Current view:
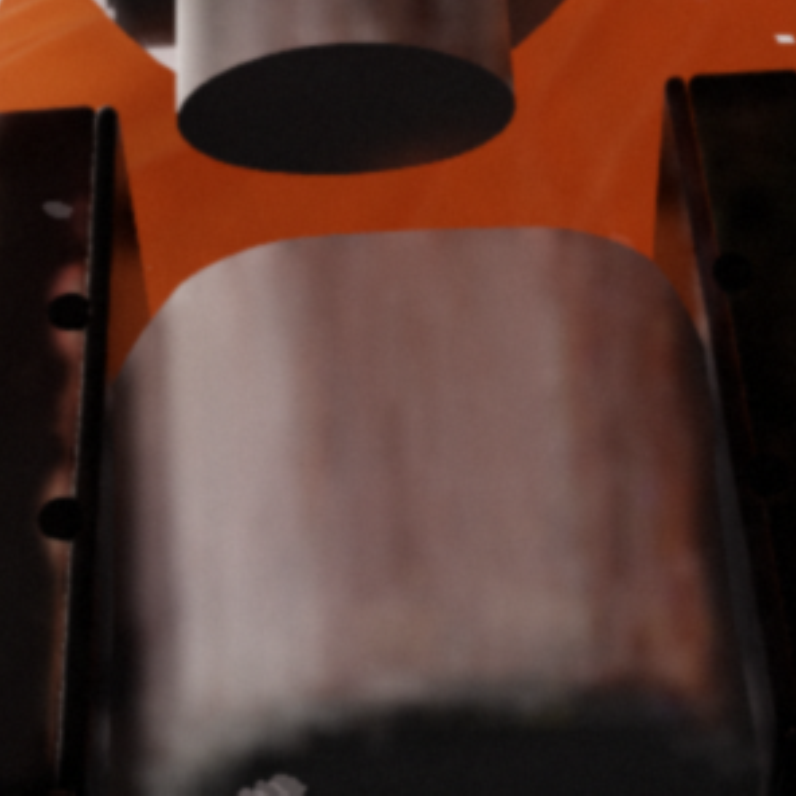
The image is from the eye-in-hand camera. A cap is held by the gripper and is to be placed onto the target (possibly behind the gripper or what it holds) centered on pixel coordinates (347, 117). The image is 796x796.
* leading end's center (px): (408, 434)
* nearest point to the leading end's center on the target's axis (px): (358, 422)
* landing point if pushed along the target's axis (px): (394, 134)
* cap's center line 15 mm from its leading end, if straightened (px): (423, 747)
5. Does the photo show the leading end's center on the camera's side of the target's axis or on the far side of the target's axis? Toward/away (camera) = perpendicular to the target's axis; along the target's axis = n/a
far side
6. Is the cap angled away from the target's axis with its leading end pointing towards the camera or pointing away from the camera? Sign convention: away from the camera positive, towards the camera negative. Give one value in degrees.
7
